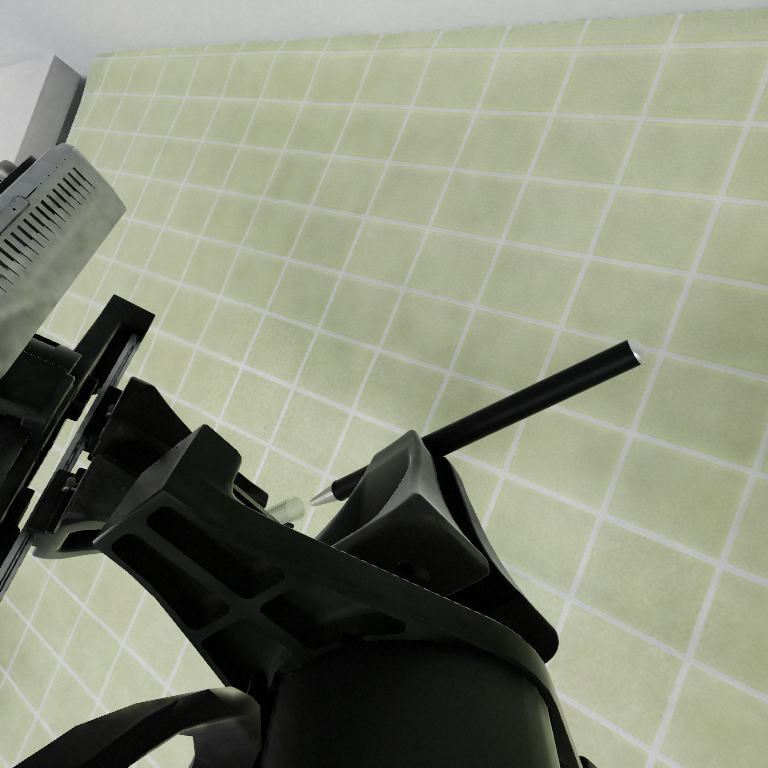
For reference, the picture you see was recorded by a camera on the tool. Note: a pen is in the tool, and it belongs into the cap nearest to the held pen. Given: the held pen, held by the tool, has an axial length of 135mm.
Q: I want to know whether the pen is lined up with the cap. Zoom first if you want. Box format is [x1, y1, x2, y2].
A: [280, 460, 400, 580]
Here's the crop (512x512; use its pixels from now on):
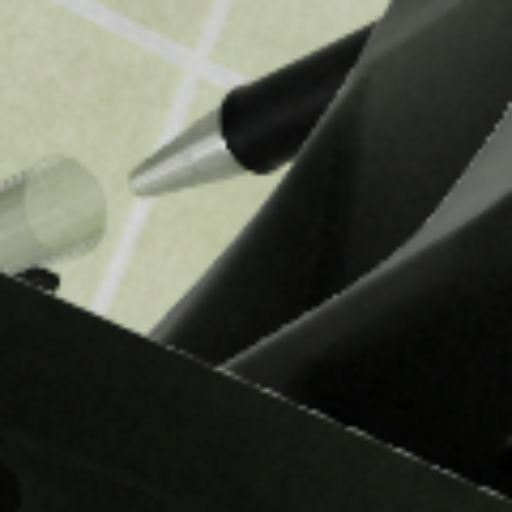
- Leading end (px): (139, 183)
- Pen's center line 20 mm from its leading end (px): (287, 114)
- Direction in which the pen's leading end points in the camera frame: [-0.74, 0.43, 0.52]
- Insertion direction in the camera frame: [-0.69, 0.41, 0.59]
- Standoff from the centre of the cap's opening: 1.5 mm
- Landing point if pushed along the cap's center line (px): (129, 188)

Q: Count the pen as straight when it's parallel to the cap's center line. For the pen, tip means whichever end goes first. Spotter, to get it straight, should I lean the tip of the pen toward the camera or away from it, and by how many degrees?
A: Away from the camera, 5°

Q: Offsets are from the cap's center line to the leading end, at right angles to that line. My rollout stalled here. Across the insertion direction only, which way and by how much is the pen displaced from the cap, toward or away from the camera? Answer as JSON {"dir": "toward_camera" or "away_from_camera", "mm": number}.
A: {"dir": "away_from_camera", "mm": 8.0}

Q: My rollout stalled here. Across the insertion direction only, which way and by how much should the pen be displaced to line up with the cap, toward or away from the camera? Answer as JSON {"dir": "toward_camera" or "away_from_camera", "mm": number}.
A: {"dir": "toward_camera", "mm": 8.0}
